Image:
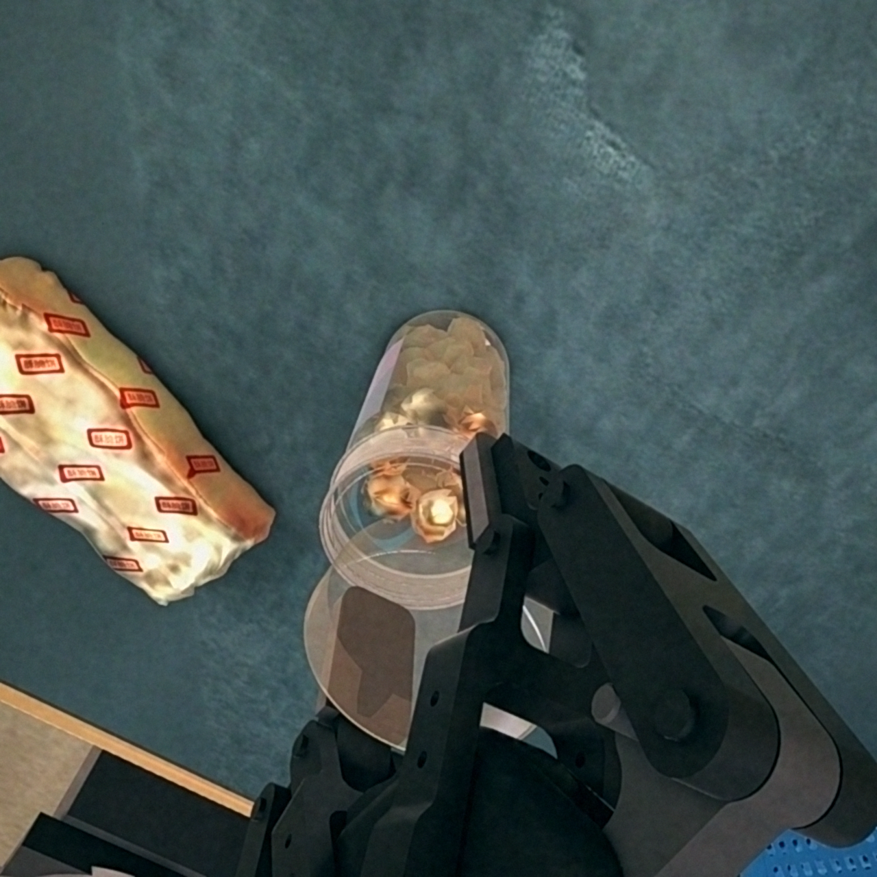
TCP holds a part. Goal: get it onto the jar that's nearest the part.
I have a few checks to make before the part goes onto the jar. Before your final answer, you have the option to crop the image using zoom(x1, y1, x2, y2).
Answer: zoom(210, 230, 710, 730)
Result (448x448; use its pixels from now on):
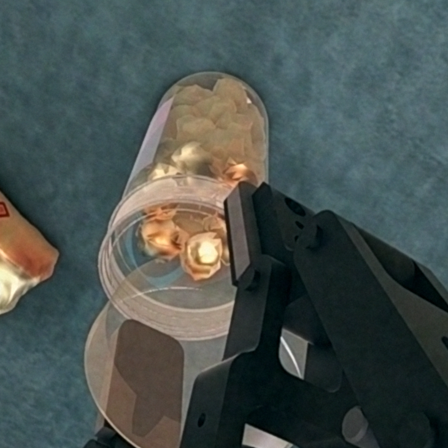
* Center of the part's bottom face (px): (207,347)
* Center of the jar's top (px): (184,275)
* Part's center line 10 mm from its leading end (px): (197,373)
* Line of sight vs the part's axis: 39 degrees
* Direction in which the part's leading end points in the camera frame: [0.23, -0.39, 0.89]
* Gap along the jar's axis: 0.041 m
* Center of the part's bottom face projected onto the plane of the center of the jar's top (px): (218,254)
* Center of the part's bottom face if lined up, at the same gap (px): (166,370)
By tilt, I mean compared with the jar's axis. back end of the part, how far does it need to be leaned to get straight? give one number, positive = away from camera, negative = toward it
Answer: +5°
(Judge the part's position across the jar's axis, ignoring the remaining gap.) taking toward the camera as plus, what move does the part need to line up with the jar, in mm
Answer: -10 mm
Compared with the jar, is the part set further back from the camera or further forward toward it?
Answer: Further forward
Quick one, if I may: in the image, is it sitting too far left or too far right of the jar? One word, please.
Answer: right
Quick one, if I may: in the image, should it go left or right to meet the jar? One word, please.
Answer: left
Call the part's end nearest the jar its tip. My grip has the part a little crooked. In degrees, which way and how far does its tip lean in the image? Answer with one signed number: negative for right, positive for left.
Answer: -9°
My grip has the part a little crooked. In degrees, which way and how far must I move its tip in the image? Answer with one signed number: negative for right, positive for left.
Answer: 9°
